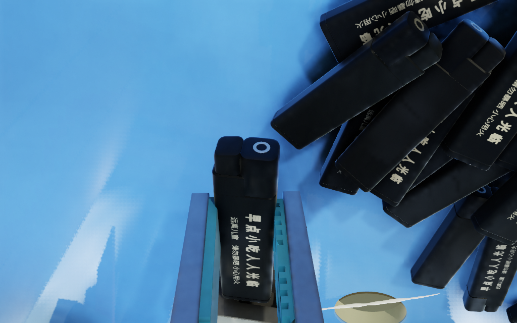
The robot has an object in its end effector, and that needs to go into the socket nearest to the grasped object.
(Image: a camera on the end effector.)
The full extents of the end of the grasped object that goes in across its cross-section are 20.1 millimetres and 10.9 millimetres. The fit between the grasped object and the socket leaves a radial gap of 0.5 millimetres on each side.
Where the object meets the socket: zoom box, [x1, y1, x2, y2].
[110, 113, 320, 323]
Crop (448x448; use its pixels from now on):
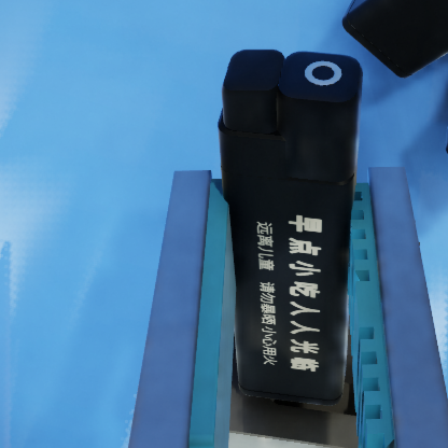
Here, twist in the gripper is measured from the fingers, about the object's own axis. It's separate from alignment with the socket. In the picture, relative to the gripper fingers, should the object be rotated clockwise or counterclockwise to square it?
It should be rotated counterclockwise.
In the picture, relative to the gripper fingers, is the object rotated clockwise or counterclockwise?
It's rotated clockwise.
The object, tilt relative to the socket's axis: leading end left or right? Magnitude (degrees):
0°
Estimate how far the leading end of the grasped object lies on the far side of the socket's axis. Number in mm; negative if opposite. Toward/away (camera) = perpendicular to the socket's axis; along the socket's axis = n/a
-0.4
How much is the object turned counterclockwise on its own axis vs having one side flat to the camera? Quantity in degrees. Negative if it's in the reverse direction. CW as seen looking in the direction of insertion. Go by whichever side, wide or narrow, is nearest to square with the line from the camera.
-9
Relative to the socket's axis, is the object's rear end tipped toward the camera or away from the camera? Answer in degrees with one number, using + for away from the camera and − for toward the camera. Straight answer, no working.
12
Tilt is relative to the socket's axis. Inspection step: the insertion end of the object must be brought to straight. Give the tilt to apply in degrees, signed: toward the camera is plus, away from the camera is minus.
-12°
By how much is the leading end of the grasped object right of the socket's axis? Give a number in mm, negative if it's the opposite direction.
-6.2
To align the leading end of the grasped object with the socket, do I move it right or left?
Right
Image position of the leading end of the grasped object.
[292, 378]
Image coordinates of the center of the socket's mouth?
[324, 380]
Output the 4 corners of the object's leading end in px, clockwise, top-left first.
[247, 347], [347, 360], [341, 409], [236, 396]
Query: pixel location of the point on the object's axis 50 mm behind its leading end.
[290, 205]
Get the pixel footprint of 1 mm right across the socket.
5.1
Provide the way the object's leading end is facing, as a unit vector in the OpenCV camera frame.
[-0.01, 0.74, 0.67]
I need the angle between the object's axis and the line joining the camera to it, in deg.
32°
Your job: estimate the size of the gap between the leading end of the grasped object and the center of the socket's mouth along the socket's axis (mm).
2.8 mm
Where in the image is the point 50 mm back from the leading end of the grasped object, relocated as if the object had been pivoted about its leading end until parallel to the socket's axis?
[287, 263]
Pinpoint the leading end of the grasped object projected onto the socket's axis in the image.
[324, 375]
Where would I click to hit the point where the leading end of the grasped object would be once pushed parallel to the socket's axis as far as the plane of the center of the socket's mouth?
[293, 383]
